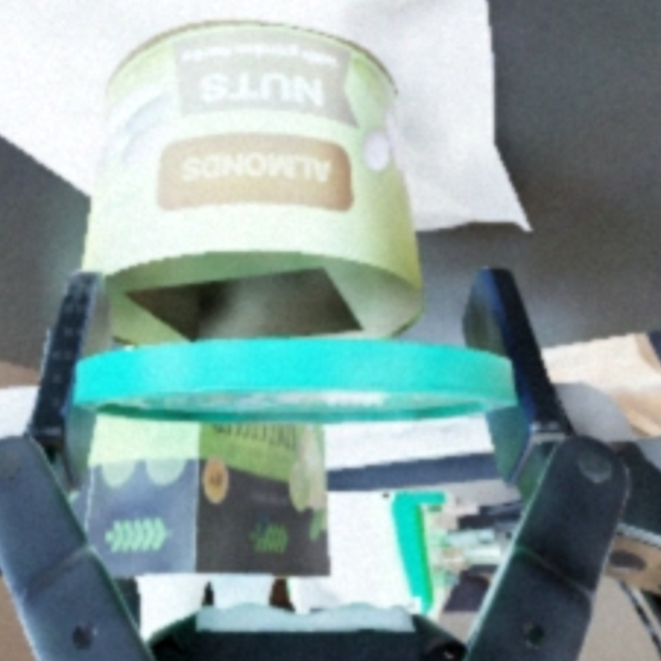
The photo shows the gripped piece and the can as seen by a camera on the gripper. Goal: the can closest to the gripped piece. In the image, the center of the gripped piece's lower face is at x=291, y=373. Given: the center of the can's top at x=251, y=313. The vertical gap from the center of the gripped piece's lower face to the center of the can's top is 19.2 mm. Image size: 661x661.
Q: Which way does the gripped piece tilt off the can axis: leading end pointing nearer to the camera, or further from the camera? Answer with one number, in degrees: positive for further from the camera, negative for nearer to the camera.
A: -7

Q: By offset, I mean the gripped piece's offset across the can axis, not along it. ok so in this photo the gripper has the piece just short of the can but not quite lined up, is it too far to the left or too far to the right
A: too far to the right

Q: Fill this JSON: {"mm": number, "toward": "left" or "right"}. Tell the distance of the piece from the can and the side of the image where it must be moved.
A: {"mm": 9, "toward": "left"}

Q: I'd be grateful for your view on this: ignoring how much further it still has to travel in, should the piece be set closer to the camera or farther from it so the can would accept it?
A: farther

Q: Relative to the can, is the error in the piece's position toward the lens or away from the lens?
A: Toward the lens

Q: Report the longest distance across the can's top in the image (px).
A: 344 px

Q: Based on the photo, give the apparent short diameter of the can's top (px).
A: 113 px

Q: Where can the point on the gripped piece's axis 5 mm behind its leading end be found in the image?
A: x=291, y=399

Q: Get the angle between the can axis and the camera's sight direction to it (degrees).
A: 72 degrees

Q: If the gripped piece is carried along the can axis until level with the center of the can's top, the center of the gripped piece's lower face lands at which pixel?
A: x=288, y=283
